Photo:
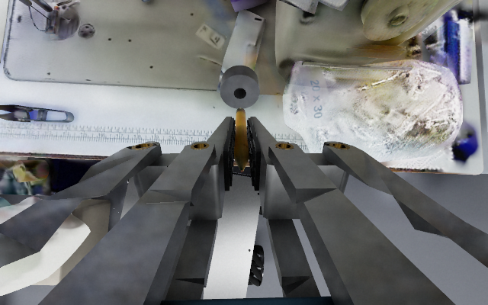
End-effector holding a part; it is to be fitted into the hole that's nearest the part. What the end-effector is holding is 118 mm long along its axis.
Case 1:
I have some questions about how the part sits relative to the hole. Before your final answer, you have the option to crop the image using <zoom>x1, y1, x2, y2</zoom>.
<zoom>200, 70, 300, 170</zoom>
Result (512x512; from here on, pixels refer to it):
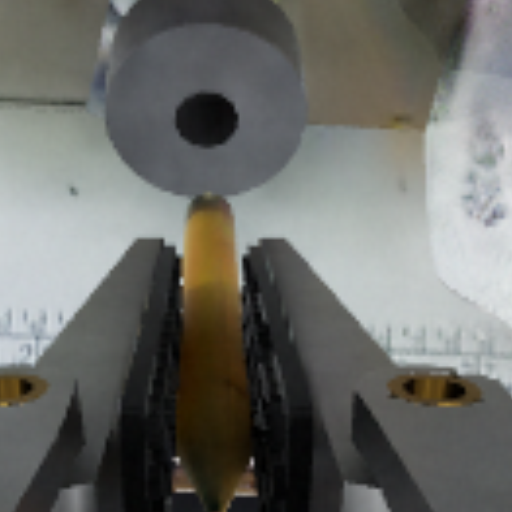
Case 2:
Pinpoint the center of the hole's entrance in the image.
(206, 120)
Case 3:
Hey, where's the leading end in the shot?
(209, 216)
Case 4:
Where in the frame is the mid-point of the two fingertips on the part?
(211, 307)
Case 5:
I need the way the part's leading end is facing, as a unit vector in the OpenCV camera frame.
[-0.03, -0.50, 0.87]
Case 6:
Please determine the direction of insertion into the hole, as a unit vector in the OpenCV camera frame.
[-0.02, -0.83, 0.56]
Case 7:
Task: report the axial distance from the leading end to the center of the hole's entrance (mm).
23.8 mm
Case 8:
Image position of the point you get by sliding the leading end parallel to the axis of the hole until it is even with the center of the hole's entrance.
(208, 151)
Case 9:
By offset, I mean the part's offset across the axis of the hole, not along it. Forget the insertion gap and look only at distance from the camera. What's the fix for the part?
Move it toward the camera.
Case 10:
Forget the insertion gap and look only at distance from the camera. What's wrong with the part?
Too far from the camera.
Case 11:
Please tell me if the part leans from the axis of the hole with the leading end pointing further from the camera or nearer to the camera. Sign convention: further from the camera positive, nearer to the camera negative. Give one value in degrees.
26
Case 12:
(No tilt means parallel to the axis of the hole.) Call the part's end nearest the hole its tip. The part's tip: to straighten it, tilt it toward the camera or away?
Toward, by 26°.
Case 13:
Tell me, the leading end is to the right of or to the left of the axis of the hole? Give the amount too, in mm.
Right, 0.4 mm
